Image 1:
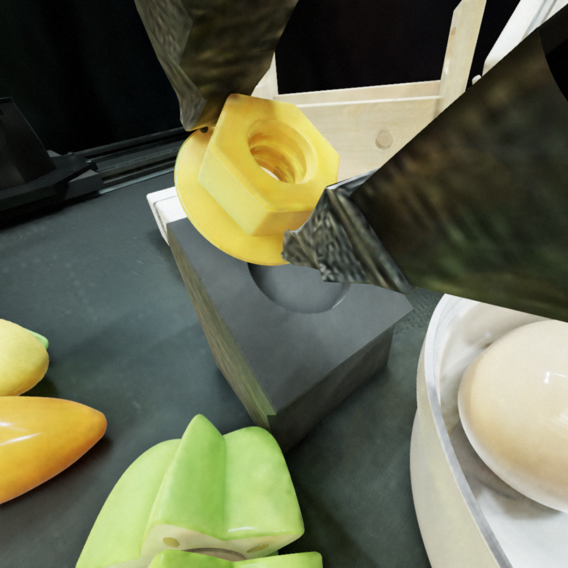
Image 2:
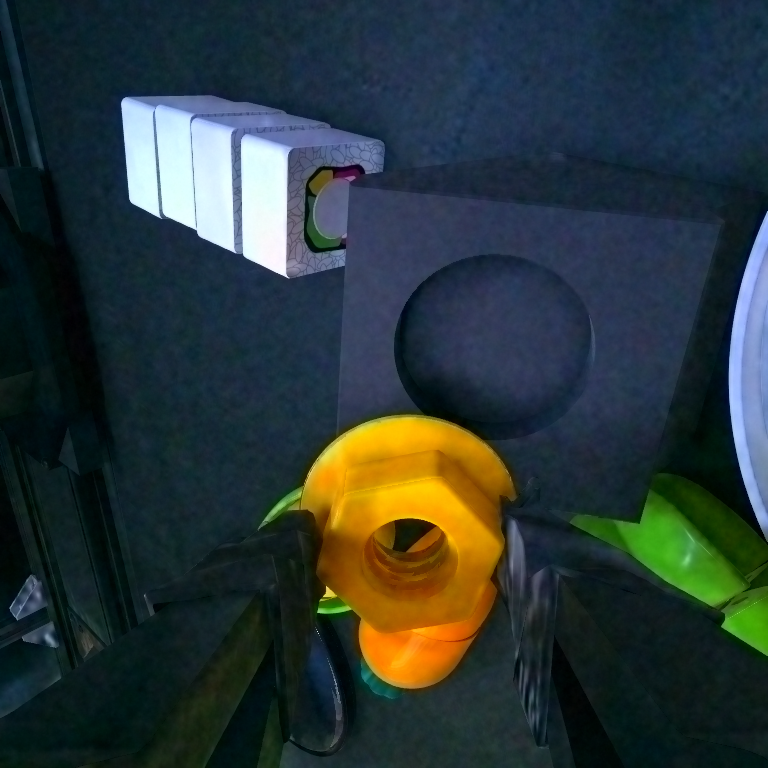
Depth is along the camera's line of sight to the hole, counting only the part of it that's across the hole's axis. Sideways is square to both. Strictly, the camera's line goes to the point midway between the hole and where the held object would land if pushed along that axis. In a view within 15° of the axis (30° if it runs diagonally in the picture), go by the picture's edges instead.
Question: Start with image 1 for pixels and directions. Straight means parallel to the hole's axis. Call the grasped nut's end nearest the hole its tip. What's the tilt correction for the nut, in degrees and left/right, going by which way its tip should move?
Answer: 9.8° right
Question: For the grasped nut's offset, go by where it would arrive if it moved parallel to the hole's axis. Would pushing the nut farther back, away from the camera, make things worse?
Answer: No
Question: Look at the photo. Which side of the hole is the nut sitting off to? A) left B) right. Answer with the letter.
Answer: A
